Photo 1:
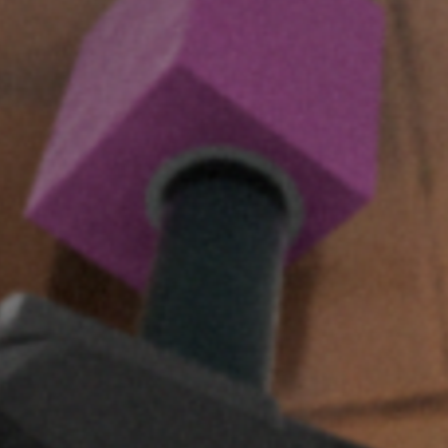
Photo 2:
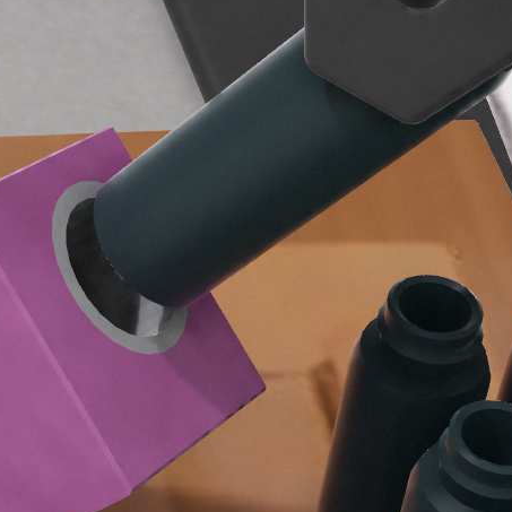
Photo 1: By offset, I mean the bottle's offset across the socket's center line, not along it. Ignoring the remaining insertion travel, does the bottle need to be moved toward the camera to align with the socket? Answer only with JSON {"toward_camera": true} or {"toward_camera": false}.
{"toward_camera": false}
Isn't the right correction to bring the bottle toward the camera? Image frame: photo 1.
No
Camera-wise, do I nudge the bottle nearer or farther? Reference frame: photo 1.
farther
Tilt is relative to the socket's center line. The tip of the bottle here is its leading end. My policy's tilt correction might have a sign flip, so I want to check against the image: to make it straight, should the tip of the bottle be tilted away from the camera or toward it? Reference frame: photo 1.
The tip should be tilted toward the camera.
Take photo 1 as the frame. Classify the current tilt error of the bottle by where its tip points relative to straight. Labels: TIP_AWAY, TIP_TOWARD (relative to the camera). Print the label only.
TIP_AWAY
